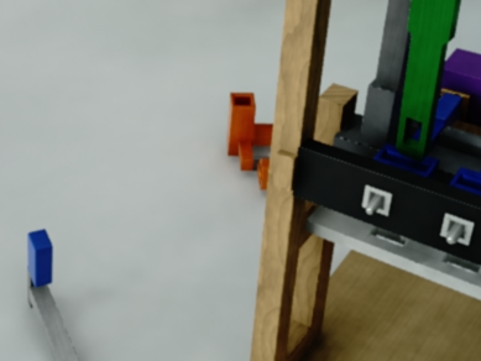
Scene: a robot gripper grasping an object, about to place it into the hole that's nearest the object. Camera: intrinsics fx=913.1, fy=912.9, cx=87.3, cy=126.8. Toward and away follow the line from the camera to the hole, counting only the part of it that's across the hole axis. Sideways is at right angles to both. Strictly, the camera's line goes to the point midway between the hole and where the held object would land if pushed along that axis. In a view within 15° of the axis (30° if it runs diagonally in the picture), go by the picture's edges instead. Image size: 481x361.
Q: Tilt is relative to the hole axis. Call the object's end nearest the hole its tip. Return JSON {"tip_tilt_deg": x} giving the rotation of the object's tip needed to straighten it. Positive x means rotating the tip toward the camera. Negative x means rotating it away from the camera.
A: {"tip_tilt_deg": 5}
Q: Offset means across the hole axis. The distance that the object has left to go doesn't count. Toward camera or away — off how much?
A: 1.5 mm away from the camera.
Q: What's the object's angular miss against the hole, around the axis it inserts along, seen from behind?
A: 7 degrees clockwise
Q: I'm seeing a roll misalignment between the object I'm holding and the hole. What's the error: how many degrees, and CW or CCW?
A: 7° CW
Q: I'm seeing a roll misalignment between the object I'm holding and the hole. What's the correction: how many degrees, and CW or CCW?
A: 7° CCW
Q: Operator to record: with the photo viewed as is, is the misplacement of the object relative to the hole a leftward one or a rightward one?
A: Rightward
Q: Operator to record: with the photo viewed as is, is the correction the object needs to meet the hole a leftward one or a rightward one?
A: Leftward
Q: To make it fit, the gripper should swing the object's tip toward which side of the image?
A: Left
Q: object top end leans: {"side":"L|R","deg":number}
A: {"side":"L","deg":2}
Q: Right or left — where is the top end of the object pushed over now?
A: It is pushed over to the left.
